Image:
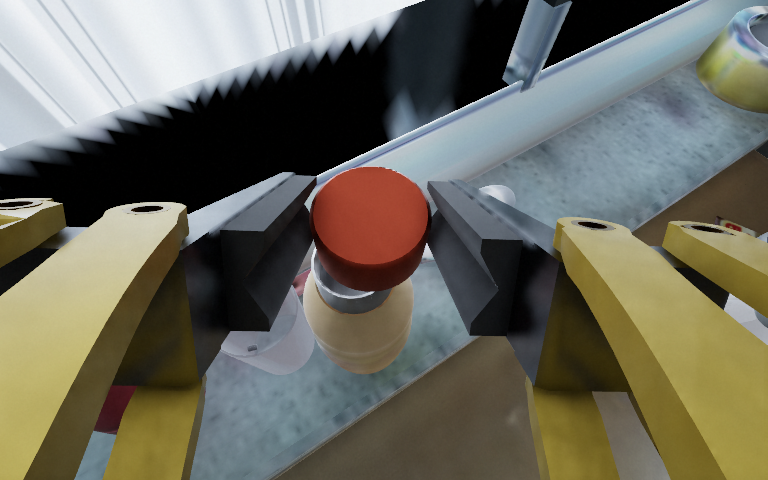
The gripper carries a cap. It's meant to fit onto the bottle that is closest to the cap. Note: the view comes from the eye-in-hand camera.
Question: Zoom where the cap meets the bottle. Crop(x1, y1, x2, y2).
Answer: crop(270, 150, 510, 390)
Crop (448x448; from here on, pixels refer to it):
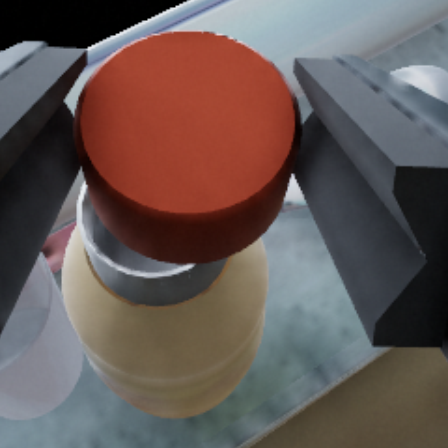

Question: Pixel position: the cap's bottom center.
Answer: (188, 169)

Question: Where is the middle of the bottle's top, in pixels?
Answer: (155, 206)

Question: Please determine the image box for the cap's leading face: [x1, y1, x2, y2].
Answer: [87, 86, 287, 263]

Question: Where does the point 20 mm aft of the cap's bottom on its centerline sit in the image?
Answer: (188, 115)

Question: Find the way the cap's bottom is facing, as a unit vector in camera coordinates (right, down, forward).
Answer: [-0.03, 0.46, 0.88]

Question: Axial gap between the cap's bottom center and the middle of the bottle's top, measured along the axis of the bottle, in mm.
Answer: 22.4 mm

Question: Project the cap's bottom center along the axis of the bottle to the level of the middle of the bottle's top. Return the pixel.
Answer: (189, 215)

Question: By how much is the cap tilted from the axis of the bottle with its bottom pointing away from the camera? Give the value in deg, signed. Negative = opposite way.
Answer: 0.7

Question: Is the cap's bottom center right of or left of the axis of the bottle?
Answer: Right

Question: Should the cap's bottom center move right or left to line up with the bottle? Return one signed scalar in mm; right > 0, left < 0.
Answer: -7.7

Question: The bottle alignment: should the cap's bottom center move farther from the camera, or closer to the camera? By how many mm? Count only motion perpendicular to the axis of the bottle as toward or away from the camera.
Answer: Farther, 3.2 mm
